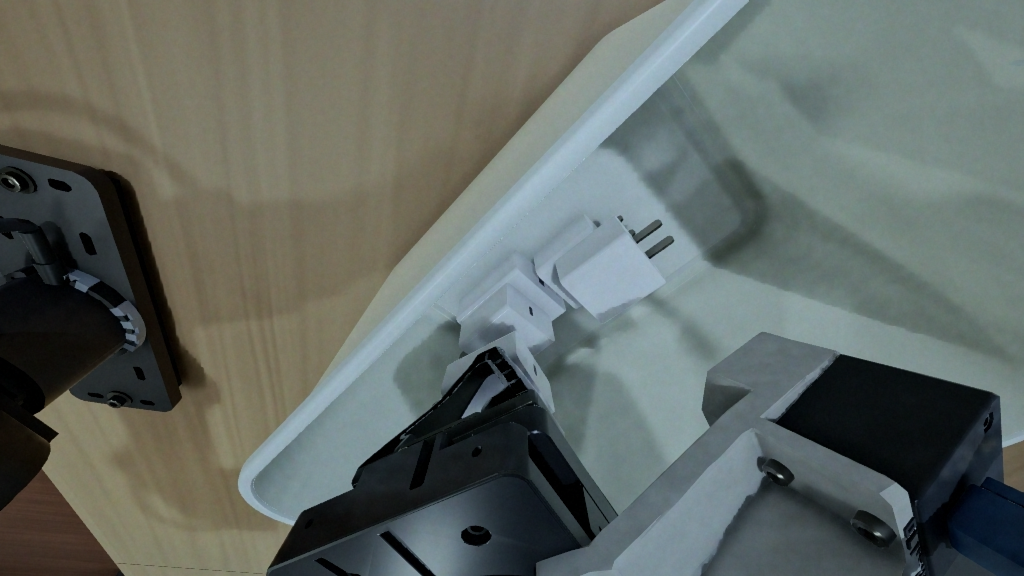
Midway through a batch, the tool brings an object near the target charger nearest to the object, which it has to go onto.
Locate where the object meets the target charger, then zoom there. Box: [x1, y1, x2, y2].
[440, 250, 640, 450]
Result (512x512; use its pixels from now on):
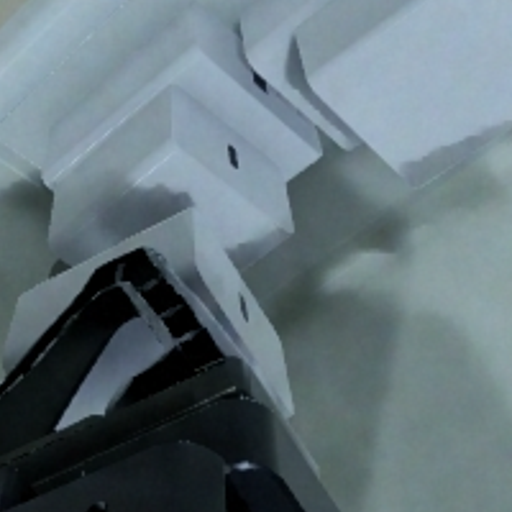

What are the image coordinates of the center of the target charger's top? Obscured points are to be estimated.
x=170, y=245

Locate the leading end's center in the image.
x=152, y=315

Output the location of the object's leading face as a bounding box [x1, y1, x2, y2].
[20, 202, 280, 417]

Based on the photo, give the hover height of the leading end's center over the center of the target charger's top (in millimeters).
19.9 mm

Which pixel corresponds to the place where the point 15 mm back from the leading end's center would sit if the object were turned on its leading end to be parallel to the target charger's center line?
x=151, y=371

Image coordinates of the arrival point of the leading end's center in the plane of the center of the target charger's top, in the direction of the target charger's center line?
x=152, y=250

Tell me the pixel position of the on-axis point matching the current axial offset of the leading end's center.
x=171, y=309

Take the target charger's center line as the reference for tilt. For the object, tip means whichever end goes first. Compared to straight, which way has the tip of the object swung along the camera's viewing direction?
Away from the camera

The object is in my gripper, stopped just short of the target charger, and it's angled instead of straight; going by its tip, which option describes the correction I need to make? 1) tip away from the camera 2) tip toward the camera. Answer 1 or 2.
2

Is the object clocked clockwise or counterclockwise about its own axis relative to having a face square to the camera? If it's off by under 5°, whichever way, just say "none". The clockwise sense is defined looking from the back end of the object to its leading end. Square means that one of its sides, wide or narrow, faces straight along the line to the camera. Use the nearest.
Counterclockwise

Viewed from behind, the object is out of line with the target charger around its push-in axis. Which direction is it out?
Clockwise
